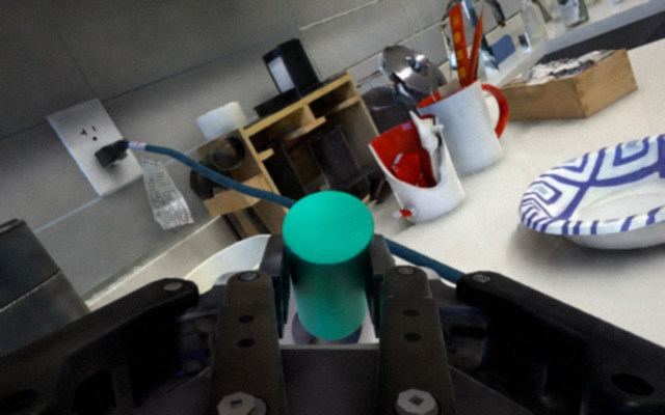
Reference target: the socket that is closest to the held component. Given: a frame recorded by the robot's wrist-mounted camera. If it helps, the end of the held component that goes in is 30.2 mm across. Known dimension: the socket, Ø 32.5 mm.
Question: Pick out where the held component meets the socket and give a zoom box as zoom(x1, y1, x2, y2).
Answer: zoom(220, 185, 450, 415)
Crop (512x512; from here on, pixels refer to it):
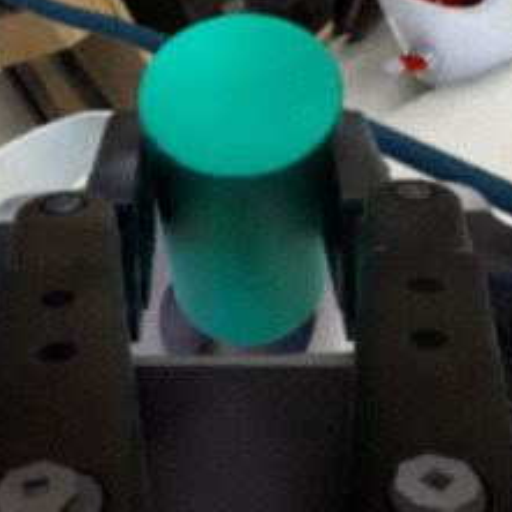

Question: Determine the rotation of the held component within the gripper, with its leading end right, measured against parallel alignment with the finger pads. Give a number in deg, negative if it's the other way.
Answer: 2

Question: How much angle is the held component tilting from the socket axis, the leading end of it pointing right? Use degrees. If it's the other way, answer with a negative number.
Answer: -6

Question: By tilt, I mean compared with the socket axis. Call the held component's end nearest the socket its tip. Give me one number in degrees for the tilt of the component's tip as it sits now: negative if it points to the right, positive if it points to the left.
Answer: +6°
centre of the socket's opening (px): (237, 312)
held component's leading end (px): (249, 272)
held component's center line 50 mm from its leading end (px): (238, 129)
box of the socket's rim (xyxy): [159, 240, 316, 392]
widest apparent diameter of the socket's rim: 161 px
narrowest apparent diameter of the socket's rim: 148 px
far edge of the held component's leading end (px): (225, 208)
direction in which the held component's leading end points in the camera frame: [0.03, 0.62, 0.78]
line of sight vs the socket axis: 24 deg
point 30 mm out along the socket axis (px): (211, 249)
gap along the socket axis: 14 mm
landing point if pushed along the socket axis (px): (259, 301)
